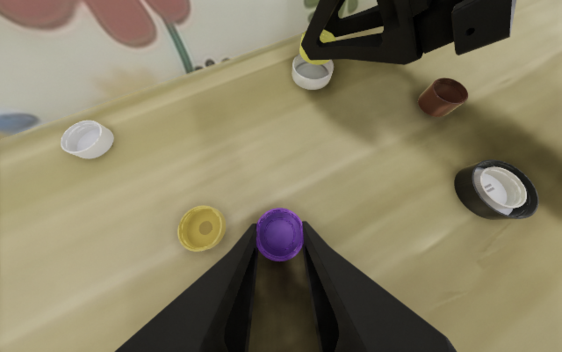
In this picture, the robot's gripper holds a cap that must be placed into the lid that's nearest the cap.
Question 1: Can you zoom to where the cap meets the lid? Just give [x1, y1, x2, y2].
[270, 0, 370, 100]
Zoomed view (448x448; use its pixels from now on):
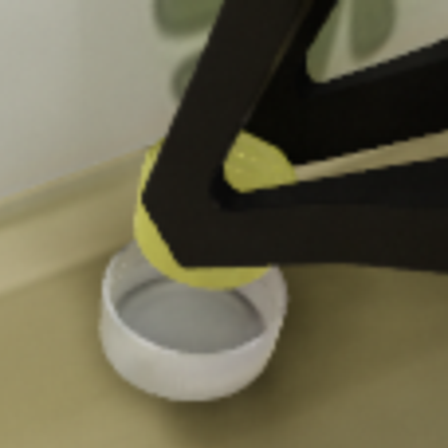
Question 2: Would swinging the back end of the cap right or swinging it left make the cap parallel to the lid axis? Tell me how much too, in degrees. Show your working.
Bottom at [206, 236]
10 mm back along its center line: [220, 183]
If it were straight, that would be at [217, 181]
The difference has a component of 3.2 px right
At about 5.32 px/mm, that's 3.2 / 5.32 = 0.6 mm
Its back end leans asin(0.6 / 10) = 3° that way, so its bottom points left
Answer: 3 deg left
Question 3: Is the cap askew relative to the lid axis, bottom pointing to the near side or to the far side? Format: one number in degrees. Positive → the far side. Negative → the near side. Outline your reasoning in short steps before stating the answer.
Bottom at [206, 236]
10 mm back along its center line: [220, 183]
If it were straight, that would be at [217, 181]
The difference has a component of 0.8 px to the near side
At about 3.55 px/mm, that's 0.8 / 3.55 = 0.2 mm
Its back end leans asin(0.2 / 10) = 1° that way, so its bottom points to the far side
Answer: 1
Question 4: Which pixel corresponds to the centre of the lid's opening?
[195, 289]
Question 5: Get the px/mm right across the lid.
4.6
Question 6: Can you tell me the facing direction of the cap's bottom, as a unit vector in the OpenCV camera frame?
[-0.06, 0.30, 0.95]
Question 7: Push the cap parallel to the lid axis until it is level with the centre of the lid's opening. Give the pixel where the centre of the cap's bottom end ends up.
[196, 289]
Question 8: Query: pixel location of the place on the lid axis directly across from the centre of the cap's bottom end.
[205, 236]
